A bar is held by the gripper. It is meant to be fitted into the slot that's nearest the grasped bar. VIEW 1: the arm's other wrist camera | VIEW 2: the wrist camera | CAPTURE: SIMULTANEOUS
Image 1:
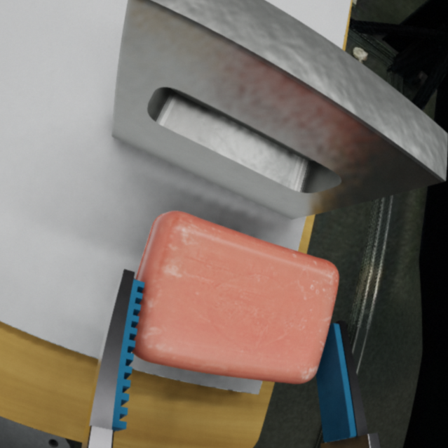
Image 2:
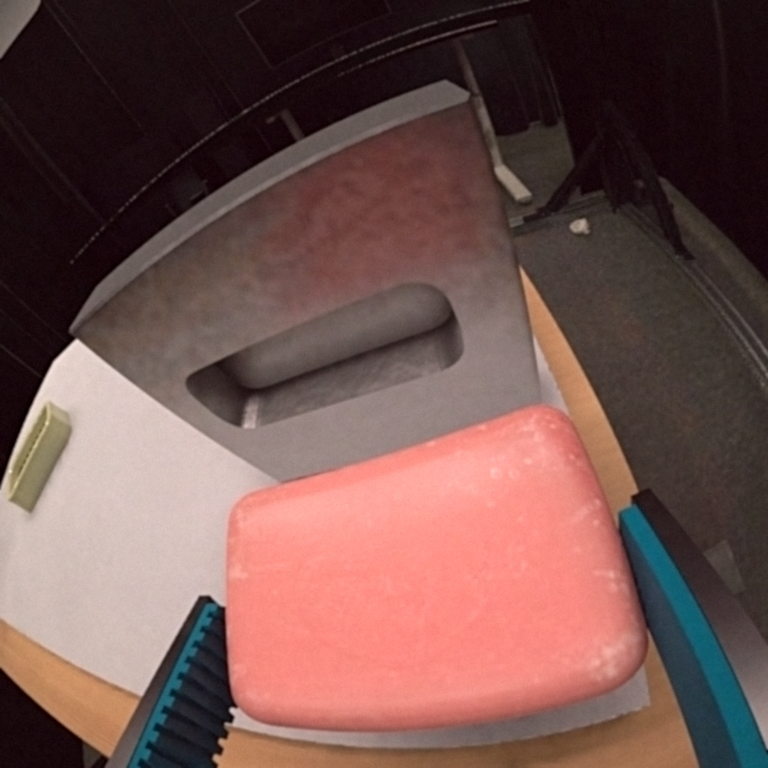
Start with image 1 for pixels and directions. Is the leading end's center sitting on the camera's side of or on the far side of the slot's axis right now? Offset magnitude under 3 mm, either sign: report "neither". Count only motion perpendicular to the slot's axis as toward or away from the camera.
Far side
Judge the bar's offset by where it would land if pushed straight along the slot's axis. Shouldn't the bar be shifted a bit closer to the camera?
Yes
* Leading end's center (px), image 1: [253, 238]
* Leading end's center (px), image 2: [390, 469]
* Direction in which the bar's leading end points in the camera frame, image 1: [0.24, -0.93, 0.29]
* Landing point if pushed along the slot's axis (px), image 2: [383, 364]
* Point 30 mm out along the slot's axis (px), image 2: [306, 472]
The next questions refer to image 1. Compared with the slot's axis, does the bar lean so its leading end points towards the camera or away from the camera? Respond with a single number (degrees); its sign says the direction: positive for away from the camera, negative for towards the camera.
-2
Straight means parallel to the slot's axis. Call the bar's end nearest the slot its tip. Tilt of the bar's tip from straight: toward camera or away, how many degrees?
Toward, 2°
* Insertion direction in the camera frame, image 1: [0.29, -0.90, 0.32]
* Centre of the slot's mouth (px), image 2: [312, 371]
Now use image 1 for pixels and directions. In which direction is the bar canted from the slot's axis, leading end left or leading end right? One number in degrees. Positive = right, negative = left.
-4
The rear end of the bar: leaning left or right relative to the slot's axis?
Right
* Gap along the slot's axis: 31 mm
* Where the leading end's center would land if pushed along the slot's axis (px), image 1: [275, 170]
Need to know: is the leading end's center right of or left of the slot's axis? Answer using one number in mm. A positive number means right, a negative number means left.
15
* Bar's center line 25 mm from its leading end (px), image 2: [408, 580]
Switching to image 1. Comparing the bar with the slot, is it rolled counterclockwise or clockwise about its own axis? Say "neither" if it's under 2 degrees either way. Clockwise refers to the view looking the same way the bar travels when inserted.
neither
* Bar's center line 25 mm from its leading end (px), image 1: [238, 299]
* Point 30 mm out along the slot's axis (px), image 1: [218, 217]
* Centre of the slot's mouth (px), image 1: [244, 147]
